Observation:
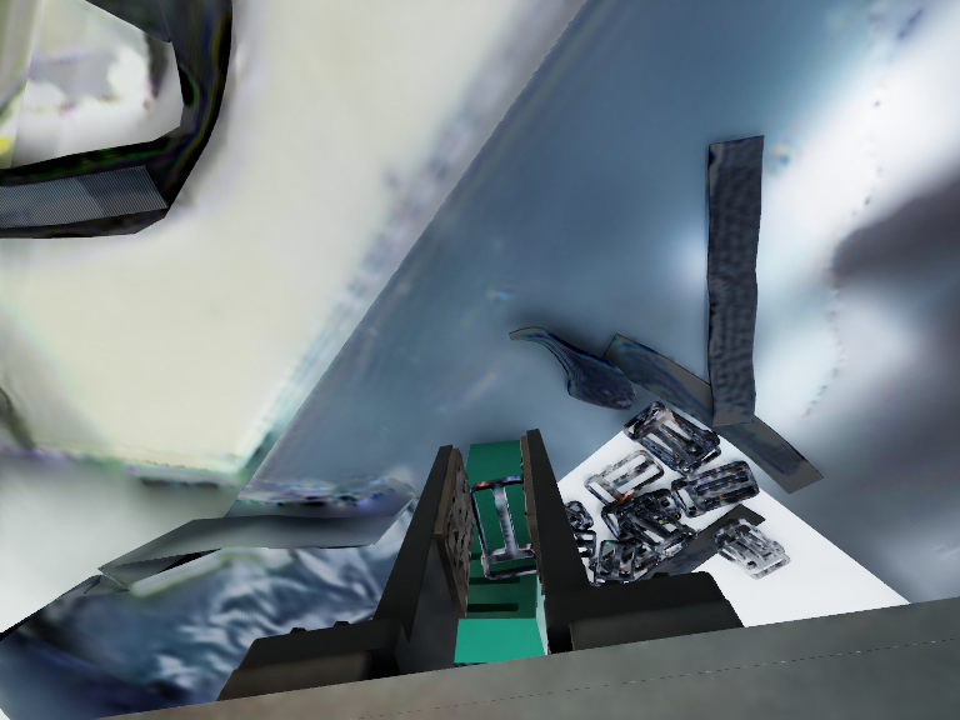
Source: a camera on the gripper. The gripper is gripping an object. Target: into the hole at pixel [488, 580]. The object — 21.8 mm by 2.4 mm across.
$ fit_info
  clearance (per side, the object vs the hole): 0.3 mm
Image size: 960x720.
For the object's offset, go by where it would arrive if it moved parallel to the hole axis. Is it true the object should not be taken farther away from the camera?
No
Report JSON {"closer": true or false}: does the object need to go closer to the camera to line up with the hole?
{"closer": false}
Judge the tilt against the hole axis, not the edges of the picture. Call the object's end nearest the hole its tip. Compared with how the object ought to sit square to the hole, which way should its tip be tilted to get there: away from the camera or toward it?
Away from the camera
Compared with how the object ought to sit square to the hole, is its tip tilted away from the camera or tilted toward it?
Toward it
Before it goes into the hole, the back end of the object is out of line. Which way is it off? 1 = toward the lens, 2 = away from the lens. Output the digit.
2
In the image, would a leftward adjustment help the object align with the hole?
Yes
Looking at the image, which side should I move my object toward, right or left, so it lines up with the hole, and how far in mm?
Left, 10 mm
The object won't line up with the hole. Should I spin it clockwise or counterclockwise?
Spin it 9° clockwise.
